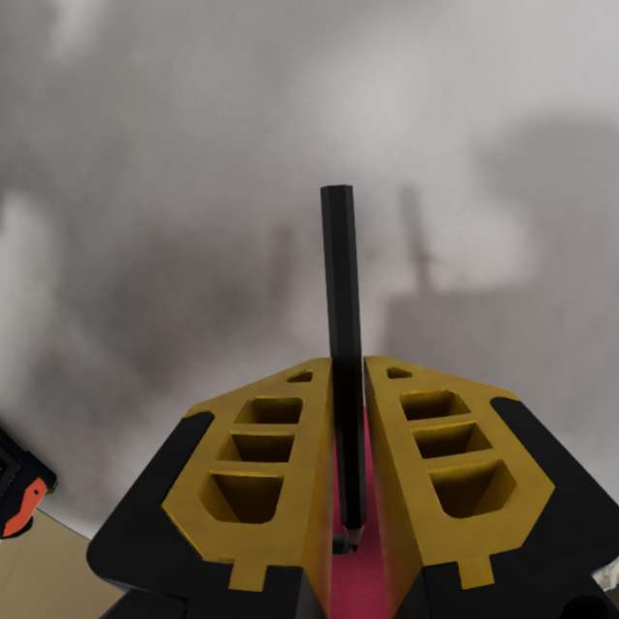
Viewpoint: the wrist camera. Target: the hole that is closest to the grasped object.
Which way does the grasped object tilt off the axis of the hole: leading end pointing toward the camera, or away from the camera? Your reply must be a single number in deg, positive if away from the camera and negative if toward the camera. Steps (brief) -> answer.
If it were straight, the grasped object would be seen about 25° from end-on
It's seen about 43° from end-on
Its back end leans 43 - 25 = 18° away from the camera, so its leading end points toward the camera
So: -18
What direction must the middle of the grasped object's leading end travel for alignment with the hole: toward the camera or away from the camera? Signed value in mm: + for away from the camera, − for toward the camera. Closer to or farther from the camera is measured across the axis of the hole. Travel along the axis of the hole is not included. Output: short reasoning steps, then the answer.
Leading end at [354, 551], hole at [339, 544]
Gap along the axis ≈ 8.7 mm
Pushed straight in, it lands at [352, 561]
Its miss has a component of 14.9 px toward the camera
Scale that way ≈ 2.59 px/mm
Offset = 14.9 / 2.59 = 5.8 mm
So: 5.8
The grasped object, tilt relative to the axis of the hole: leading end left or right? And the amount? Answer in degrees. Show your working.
Leading end at [354, 551]
50 mm back along its center line: [348, 413]
If it were straight, that would be at [373, 457]
The difference has a component of 30.5 px left
At about 4.34 px/mm, that's 30.5 / 4.34 = 7.0 mm
Its back end leans asin(7.0 / 50) = 8° that way, so its leading end points right
So: right, 8 degrees
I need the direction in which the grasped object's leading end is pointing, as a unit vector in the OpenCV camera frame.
[0.06, 1.00, 0.05]
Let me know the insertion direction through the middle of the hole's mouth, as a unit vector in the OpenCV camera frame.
[-0.03, 0.93, 0.38]
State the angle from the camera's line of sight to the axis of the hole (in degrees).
25 degrees
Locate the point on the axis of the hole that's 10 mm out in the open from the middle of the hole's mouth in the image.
[341, 531]
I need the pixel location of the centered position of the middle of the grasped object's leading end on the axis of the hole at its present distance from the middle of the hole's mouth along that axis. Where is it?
[341, 533]
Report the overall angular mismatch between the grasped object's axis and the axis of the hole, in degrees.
20 degrees
